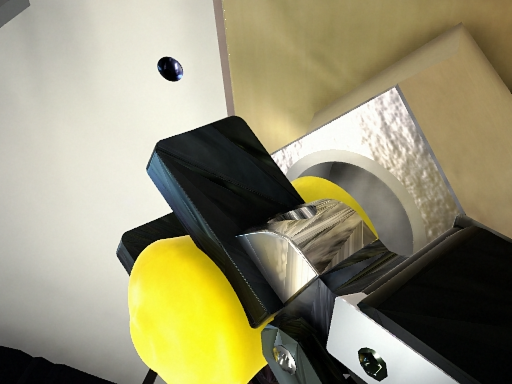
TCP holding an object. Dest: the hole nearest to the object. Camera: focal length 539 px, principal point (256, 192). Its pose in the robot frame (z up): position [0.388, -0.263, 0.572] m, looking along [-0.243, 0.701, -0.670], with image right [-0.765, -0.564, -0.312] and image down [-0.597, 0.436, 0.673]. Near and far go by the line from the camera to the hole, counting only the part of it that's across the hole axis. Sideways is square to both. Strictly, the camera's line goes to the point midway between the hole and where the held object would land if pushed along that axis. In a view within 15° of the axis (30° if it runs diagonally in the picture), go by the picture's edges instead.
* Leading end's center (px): (326, 245)
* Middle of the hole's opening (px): (345, 229)
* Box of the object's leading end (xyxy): [277, 175, 386, 312]
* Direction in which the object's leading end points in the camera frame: [0.76, -0.31, 0.57]
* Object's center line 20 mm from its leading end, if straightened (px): (277, 285)
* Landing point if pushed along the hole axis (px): (346, 228)

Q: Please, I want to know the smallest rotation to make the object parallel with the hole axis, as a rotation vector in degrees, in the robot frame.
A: [8, -7, -4]

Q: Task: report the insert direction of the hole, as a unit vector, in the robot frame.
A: [-0.43, 0.00, -0.90]

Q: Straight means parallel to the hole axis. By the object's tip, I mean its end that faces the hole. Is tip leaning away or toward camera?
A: toward

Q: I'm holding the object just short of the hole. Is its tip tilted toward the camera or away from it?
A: Toward the camera.

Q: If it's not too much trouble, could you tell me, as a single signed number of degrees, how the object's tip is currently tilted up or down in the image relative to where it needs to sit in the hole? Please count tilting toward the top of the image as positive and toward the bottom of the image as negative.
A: -8°

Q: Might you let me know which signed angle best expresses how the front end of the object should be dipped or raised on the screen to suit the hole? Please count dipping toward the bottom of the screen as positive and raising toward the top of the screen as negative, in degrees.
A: -8°

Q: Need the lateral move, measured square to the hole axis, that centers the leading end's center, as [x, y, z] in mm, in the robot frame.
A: [0.1, 0.5, -0.1]
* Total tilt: 12°
